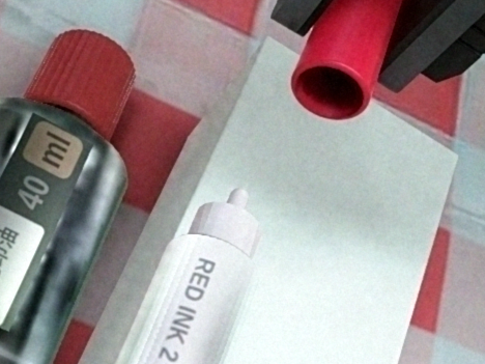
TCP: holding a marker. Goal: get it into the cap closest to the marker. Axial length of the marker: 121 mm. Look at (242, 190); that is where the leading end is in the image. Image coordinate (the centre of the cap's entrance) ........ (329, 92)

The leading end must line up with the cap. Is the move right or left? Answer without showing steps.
Right

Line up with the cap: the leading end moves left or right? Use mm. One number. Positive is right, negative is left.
7.3

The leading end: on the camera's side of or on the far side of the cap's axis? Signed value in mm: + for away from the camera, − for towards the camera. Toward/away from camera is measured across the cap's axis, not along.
-1.9

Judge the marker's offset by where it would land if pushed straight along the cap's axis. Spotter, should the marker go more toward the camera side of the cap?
No

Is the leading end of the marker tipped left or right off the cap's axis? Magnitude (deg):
0.3° left
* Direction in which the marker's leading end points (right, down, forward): [0.33, -0.79, 0.51]
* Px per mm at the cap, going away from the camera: 4.1
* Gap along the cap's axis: 27.1 mm
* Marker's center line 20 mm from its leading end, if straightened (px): (200, 292)
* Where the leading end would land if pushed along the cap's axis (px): (291, 70)
